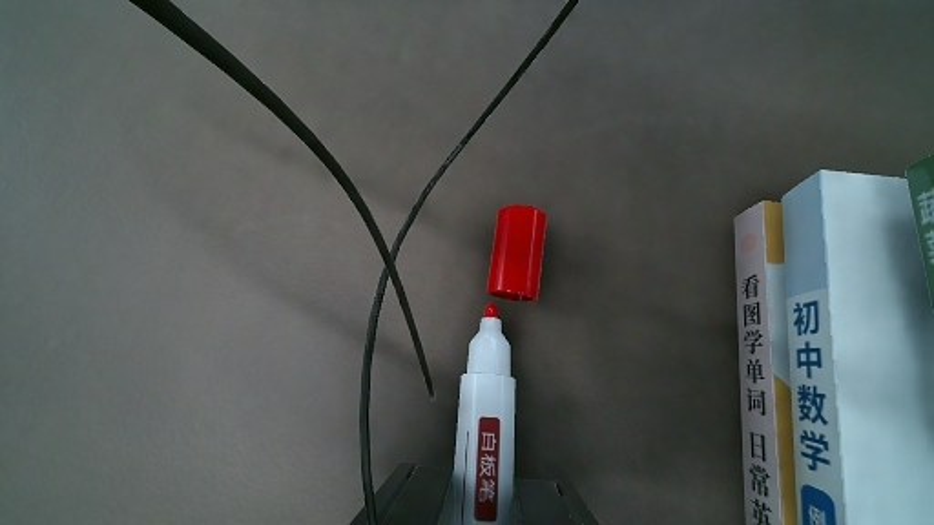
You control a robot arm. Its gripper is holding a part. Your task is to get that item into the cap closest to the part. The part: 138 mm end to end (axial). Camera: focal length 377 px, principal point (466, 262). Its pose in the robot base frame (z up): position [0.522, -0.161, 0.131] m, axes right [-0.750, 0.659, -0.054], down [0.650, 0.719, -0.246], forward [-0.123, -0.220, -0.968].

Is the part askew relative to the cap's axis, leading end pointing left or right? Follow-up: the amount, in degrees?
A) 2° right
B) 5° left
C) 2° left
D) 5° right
B

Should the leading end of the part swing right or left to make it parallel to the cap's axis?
Right

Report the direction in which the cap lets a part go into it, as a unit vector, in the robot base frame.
[-0.77, -0.64, 0.00]

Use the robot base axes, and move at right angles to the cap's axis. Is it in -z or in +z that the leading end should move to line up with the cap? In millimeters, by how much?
Hard to tell from this view: somewhere between 8.0 mm -z and 7.0 mm +z. I'd look again from closer, or from another side.

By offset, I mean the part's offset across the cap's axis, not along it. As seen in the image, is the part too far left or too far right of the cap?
Too far left

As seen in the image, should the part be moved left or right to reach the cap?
Right

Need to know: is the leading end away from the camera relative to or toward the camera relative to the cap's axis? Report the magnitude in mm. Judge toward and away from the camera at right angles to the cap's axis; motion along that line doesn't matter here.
Unclear from this view: somewhere between 7.0 mm toward and 9.0 mm away. I'd look again from closer, or from another side.

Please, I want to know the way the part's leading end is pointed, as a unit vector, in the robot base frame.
[-0.69, -0.69, -0.19]

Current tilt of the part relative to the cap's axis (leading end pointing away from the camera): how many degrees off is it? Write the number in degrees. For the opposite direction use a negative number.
11

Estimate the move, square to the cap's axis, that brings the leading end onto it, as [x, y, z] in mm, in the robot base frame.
[-4.0, 4.7, 3.5]
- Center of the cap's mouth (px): (511, 296)
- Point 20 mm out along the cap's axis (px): (503, 359)
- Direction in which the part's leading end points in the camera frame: [0.07, -0.91, 0.42]
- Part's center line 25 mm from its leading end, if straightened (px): (481, 380)
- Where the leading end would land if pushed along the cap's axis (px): (492, 295)
